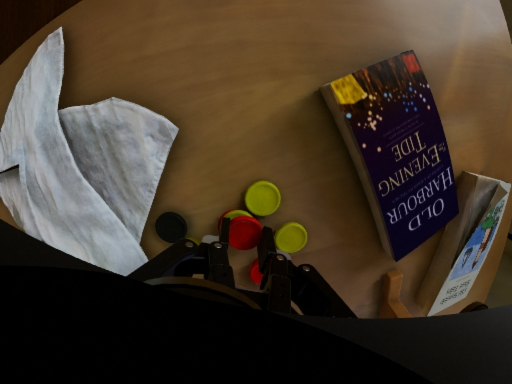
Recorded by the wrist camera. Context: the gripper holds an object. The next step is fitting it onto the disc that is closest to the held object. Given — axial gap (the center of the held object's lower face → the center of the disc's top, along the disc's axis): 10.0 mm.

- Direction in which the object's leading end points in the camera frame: [-0.06, -0.37, 0.93]
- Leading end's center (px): (243, 231)
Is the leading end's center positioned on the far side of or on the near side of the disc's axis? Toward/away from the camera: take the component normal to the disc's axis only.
Near side
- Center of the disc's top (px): (238, 228)
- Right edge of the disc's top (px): (256, 228)
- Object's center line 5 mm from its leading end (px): (243, 234)
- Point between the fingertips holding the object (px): (244, 231)
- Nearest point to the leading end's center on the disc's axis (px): (237, 233)
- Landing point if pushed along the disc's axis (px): (243, 226)
